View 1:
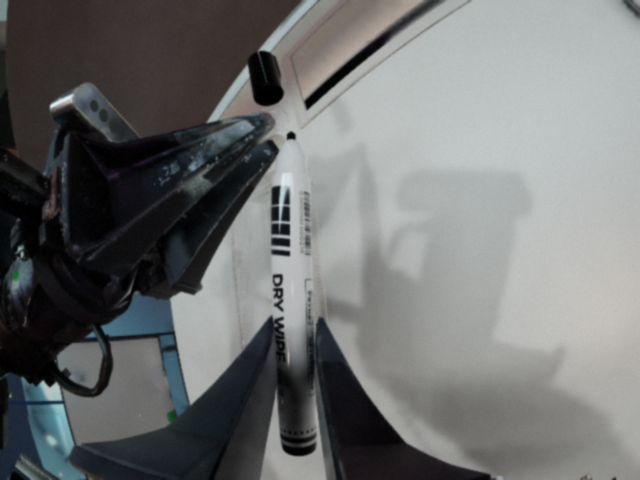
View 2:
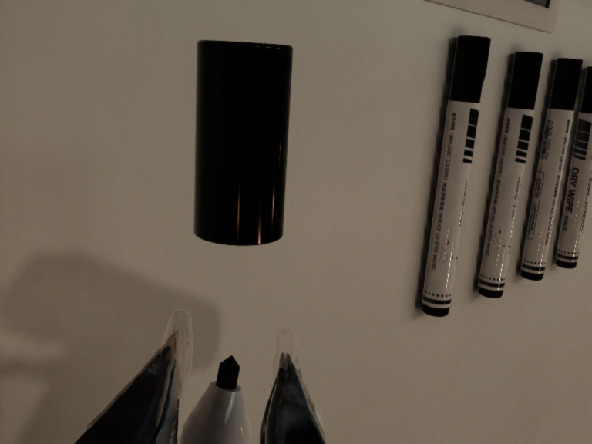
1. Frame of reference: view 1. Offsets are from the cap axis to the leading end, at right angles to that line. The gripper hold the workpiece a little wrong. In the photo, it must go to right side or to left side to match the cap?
Left side
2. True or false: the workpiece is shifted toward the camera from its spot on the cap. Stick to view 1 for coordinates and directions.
False
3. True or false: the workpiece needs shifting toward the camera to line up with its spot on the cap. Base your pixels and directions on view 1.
True
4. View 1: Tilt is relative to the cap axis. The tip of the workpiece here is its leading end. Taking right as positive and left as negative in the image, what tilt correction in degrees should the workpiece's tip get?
-13°
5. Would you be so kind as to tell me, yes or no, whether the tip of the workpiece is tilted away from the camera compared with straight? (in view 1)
No
